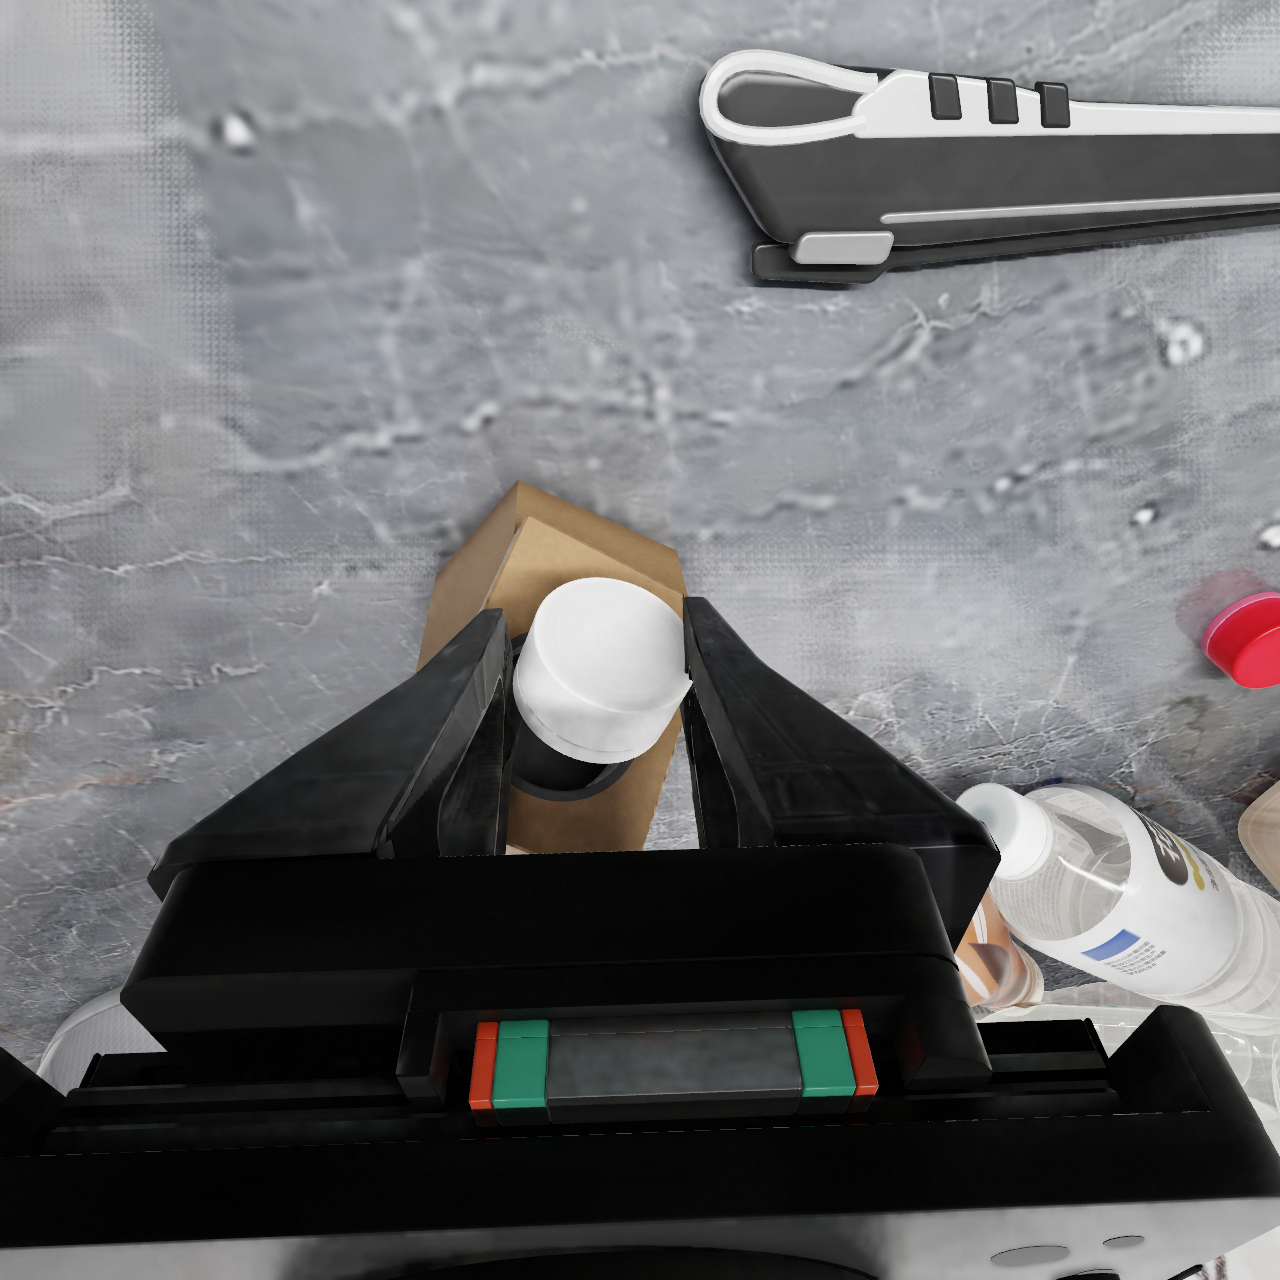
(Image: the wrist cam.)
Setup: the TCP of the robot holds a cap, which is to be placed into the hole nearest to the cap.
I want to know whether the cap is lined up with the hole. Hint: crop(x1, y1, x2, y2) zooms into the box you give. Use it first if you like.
crop(390, 580, 680, 870)
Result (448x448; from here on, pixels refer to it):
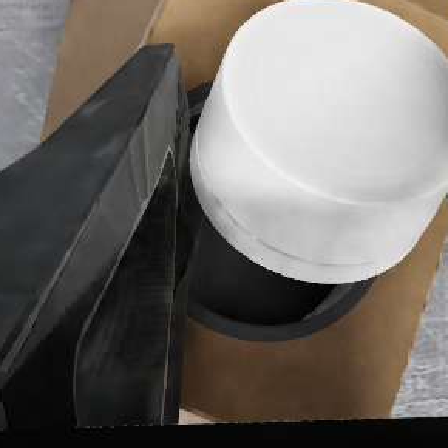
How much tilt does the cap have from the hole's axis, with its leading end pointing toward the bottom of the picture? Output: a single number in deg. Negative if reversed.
20
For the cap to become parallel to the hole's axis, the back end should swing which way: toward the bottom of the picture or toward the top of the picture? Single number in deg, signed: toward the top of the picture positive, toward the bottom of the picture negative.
-20
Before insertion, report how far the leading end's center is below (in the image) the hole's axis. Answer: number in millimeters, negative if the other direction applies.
0.4
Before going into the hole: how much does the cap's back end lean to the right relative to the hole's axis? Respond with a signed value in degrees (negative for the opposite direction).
-2
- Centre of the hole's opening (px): (265, 203)
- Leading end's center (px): (312, 174)
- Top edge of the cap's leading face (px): (302, 77)
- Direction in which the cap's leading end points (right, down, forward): [-0.32, 0.60, 0.73]
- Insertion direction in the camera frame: [-0.38, 0.28, 0.88]
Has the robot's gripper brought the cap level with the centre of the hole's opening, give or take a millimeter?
No
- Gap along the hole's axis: 19.4 mm
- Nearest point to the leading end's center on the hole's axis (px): (310, 171)
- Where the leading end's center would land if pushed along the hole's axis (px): (266, 206)
